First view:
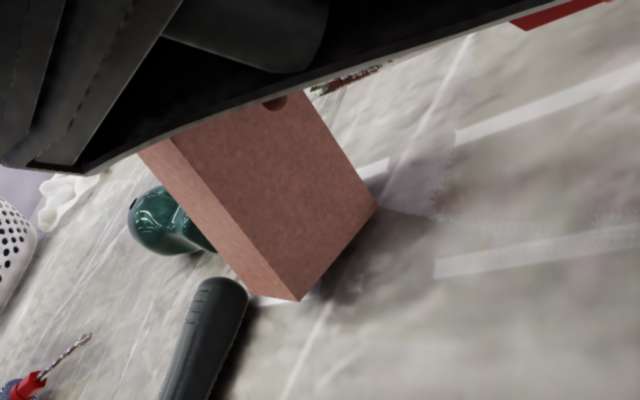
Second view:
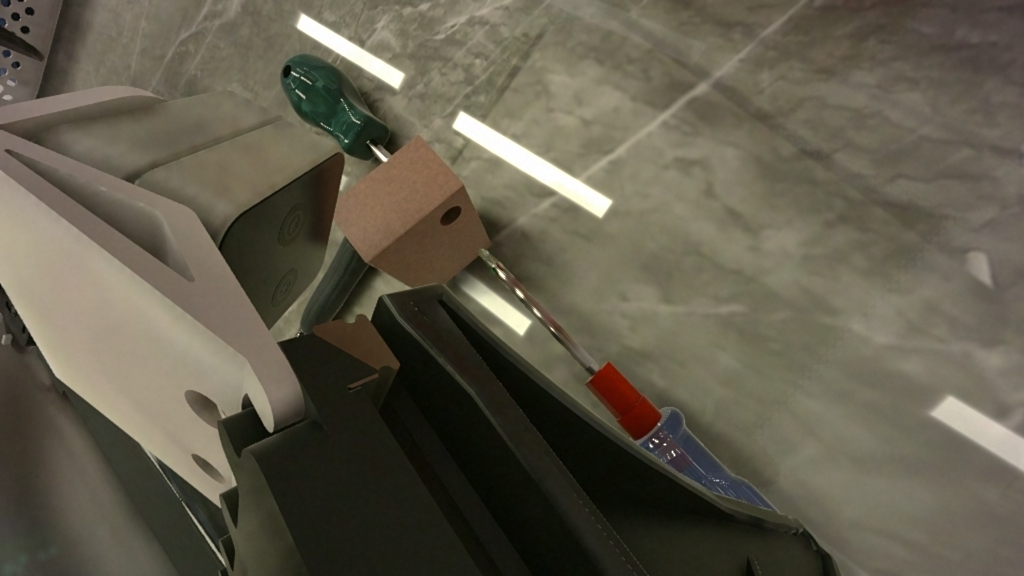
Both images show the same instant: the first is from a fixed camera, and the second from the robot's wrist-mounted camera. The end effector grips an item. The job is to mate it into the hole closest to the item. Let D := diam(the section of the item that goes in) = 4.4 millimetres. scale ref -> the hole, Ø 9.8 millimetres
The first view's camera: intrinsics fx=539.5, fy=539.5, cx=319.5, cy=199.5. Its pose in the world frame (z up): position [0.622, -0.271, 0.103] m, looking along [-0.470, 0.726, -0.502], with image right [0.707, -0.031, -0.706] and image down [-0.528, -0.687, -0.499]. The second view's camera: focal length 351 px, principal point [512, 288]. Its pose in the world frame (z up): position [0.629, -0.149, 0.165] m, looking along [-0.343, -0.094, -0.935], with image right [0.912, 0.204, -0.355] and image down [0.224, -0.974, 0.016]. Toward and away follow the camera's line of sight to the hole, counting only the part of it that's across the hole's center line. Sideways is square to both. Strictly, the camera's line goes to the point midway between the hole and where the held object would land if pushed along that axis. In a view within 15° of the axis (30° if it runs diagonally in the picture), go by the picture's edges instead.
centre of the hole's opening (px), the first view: [272, 93]
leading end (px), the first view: [311, 91]
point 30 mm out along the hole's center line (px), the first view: [339, 67]
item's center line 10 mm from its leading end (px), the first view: [335, 81]
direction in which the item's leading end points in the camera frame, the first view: [-0.60, 0.10, 0.79]
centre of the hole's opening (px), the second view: [450, 216]
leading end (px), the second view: [478, 248]
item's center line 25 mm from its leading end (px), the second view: [523, 296]
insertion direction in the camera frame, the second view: [-0.64, -0.73, 0.23]
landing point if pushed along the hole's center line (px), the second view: [453, 219]
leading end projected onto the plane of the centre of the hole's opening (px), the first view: [279, 103]
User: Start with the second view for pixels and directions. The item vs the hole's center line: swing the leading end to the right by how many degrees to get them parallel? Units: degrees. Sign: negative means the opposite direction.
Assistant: +2
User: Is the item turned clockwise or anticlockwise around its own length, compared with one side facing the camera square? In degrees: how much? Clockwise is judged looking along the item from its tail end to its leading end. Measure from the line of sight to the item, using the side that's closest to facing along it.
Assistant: Hard to tell from this view: probably between 36° clockwise and 3° anticlockwise. A closer look or another angle would help.
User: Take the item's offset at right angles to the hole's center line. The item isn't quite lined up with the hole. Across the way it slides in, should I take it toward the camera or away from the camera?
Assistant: toward
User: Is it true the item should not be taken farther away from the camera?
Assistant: Yes
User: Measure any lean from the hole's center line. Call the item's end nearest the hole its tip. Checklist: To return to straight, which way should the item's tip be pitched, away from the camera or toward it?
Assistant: The tip should be pitched 2° toward the camera.
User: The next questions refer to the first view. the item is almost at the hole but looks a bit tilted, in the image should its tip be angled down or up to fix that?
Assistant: its tip should be angled up.
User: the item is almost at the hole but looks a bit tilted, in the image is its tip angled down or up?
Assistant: its tip is angled down.
